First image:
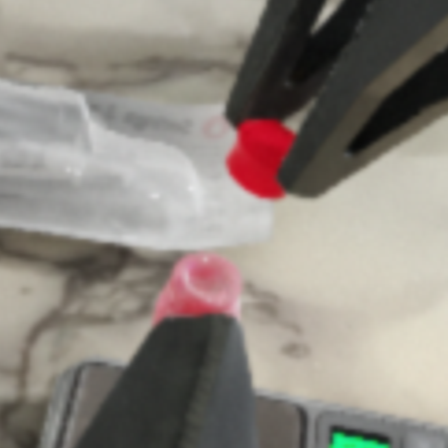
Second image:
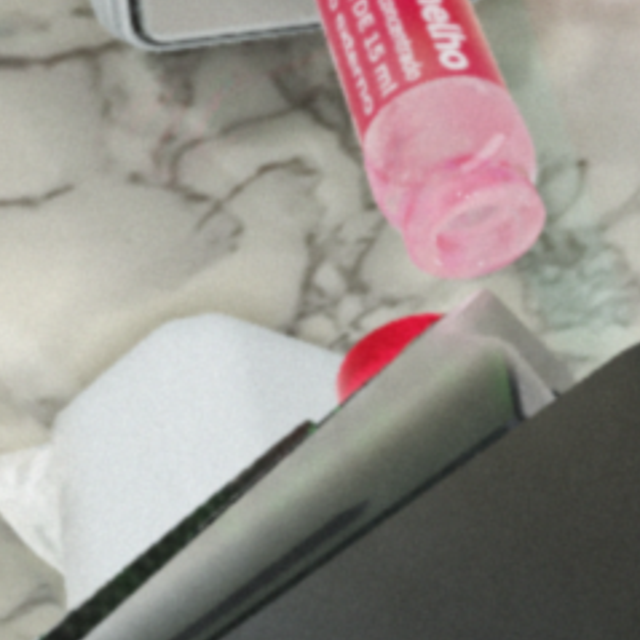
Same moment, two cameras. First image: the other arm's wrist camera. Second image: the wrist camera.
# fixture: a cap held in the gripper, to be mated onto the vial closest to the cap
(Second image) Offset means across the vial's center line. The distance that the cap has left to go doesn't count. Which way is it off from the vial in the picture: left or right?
Left
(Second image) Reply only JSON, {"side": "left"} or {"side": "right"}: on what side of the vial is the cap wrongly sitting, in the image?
{"side": "left"}
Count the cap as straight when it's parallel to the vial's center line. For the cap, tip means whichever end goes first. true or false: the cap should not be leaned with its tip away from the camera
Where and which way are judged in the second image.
true
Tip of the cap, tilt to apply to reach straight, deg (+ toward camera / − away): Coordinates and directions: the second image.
15.1°
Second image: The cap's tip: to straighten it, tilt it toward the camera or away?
Toward, by 15.1°.
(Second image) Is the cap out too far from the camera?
No
